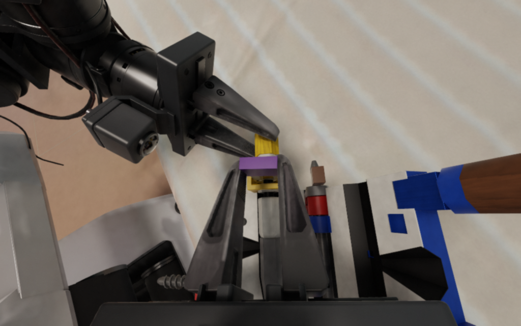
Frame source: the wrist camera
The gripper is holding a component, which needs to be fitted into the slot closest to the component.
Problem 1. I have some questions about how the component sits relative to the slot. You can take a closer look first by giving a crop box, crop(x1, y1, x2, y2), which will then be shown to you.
crop(210, 120, 310, 220)
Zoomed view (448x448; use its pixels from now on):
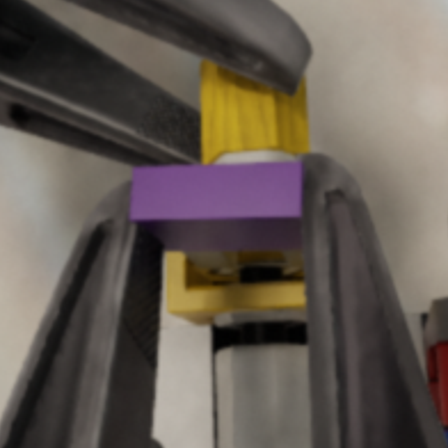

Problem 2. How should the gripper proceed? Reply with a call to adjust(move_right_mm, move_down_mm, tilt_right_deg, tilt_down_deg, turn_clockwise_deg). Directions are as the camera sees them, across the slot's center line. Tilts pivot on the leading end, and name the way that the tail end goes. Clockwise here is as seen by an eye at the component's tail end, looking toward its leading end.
adjust(-3.8, 0.8, 1, 4, -3)

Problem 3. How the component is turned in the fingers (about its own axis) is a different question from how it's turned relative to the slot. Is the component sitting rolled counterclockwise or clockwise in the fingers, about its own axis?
Clockwise

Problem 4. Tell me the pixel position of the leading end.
(267, 261)

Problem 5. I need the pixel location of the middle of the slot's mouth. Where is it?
(249, 269)

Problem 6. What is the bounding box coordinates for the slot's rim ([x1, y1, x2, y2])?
[184, 248, 317, 290]

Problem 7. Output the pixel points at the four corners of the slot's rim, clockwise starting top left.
(184, 257), (315, 248), (317, 282), (185, 290)

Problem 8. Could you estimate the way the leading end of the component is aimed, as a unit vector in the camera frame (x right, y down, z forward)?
[0.21, 0.30, 0.93]

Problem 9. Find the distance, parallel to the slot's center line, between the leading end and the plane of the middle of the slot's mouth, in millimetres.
Unclear from nearly end-on: about 0 to 8 mm. A look from the side would settle it.

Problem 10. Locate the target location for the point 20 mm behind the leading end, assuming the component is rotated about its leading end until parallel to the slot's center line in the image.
(248, 241)

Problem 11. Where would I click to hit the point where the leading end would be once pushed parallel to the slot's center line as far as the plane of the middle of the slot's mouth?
(269, 264)
